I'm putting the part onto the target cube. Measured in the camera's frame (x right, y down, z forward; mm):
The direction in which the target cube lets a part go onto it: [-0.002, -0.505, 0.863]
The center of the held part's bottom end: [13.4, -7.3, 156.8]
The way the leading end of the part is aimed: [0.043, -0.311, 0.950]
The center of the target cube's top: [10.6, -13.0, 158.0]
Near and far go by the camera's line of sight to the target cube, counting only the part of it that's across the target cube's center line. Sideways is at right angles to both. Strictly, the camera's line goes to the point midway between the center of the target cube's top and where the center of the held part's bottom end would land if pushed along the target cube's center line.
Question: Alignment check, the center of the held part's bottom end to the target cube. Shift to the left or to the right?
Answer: left
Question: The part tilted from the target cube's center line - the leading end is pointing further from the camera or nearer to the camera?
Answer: further
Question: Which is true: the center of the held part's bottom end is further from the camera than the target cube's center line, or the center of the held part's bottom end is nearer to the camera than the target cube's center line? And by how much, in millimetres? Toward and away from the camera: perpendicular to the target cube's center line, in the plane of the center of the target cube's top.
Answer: 5 mm further
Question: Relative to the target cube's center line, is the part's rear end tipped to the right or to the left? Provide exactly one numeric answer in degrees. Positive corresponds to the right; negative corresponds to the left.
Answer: 0
